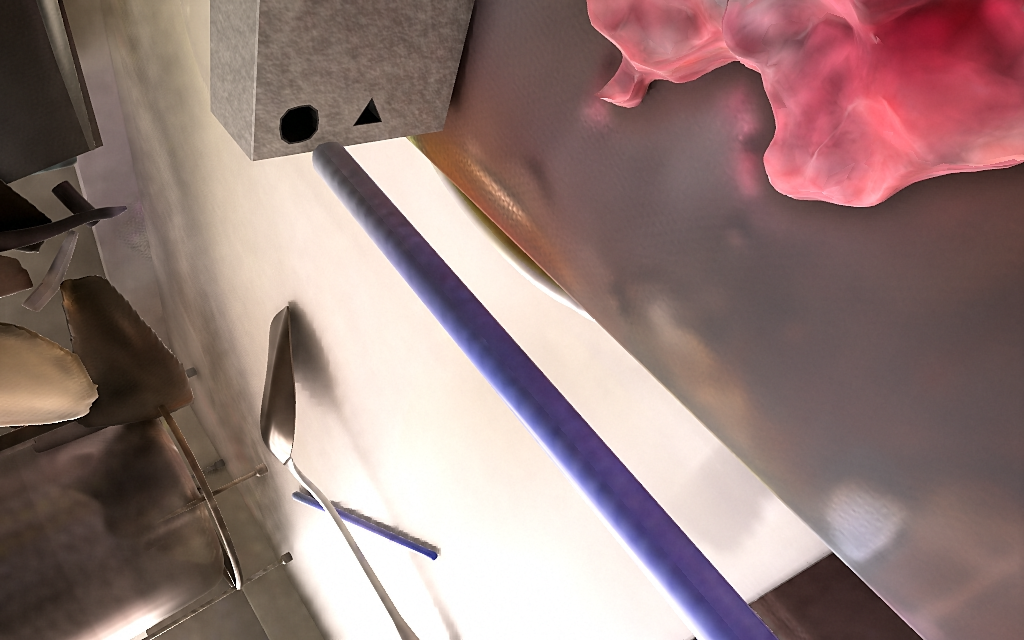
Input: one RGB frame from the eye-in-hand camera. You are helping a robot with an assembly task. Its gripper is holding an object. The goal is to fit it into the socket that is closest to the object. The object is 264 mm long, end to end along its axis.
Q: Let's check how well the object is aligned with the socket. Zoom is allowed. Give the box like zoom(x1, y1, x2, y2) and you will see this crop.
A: zoom(230, 60, 430, 260)
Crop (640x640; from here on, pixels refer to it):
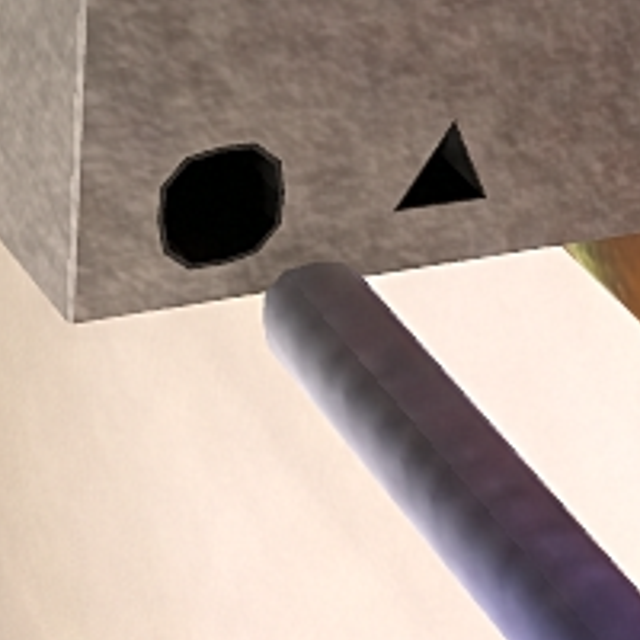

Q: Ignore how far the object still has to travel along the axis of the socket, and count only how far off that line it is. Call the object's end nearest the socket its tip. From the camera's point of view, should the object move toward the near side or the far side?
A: Toward the near side.

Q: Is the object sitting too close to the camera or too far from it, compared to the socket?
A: Too far

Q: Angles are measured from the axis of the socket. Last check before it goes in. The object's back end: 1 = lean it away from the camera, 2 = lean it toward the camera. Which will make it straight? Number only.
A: 1
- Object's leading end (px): [307, 302]
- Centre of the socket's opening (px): [222, 206]
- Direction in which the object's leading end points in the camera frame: [-0.55, -0.60, 0.59]

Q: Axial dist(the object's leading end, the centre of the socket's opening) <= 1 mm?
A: No
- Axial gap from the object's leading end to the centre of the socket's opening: 9.6 mm
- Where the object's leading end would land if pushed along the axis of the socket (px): [234, 222]
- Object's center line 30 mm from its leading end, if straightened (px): [562, 584]
